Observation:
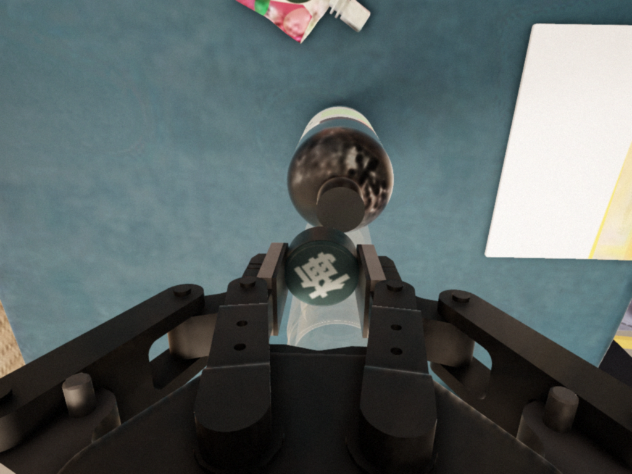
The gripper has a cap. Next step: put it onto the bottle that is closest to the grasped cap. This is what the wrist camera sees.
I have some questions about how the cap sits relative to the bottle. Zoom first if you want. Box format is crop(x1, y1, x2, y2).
crop(250, 140, 410, 300)
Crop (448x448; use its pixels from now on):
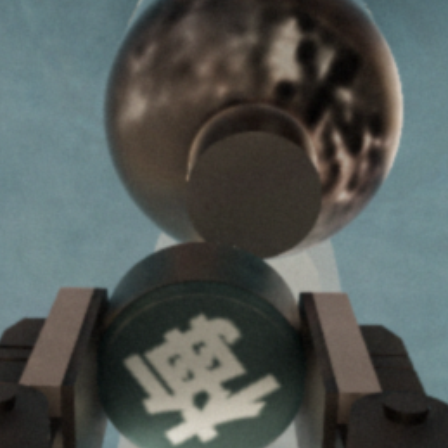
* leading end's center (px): [202, 331]
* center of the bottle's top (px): [253, 197]
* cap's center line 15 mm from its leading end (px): [200, 382]
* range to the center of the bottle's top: 18.7 cm
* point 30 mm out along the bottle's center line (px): [256, 268]
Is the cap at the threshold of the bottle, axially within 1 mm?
no
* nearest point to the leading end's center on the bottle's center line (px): [256, 276]
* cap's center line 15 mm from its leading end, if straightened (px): [199, 381]
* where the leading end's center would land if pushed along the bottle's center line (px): [208, 245]
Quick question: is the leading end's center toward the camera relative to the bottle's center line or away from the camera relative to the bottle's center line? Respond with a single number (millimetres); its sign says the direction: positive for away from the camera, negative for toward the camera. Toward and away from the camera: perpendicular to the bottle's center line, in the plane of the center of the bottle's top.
9.3
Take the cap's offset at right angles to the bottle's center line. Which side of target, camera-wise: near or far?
Far.
